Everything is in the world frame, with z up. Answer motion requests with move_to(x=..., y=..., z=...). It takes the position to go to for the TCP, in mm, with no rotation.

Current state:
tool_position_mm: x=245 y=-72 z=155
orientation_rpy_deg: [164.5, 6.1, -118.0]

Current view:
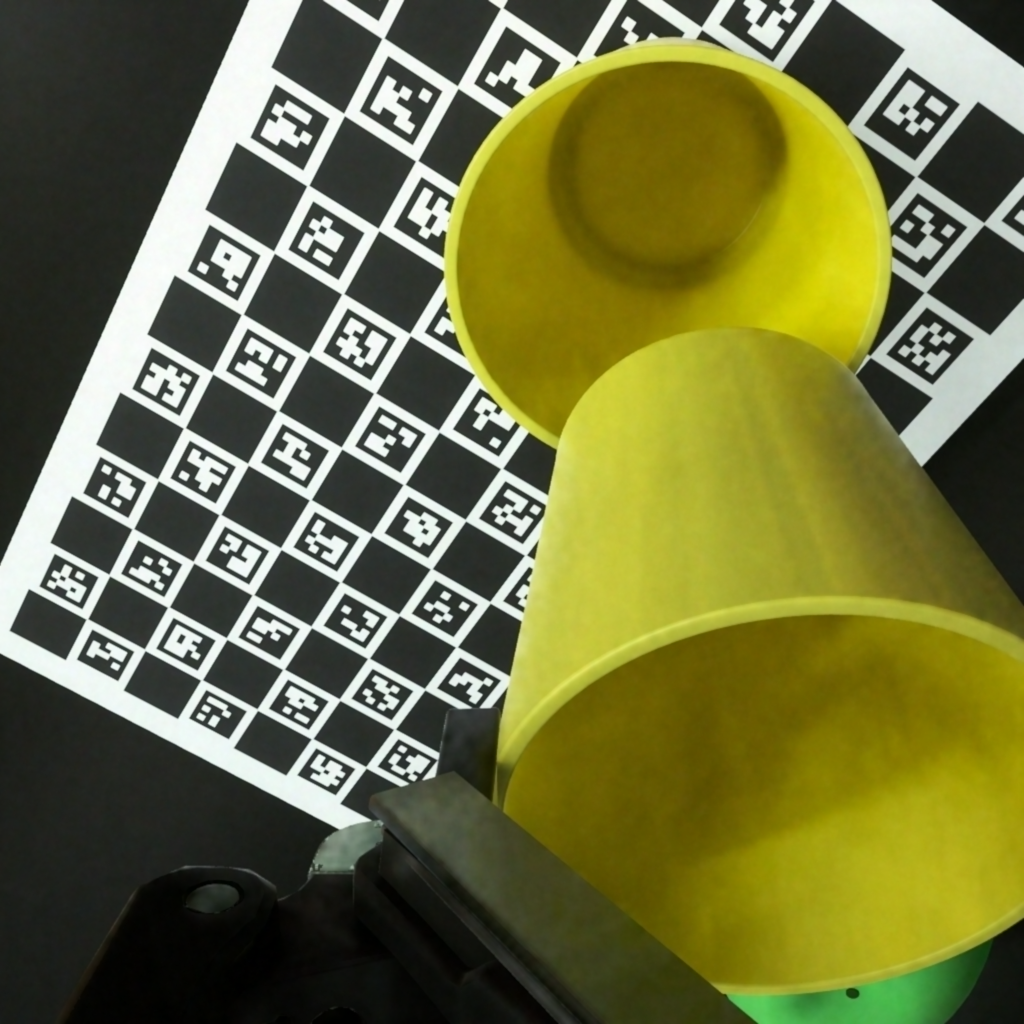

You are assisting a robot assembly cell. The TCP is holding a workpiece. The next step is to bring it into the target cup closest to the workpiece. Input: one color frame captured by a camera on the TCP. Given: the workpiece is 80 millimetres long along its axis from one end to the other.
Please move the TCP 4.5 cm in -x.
move_to(x=200, y=-72, z=155)
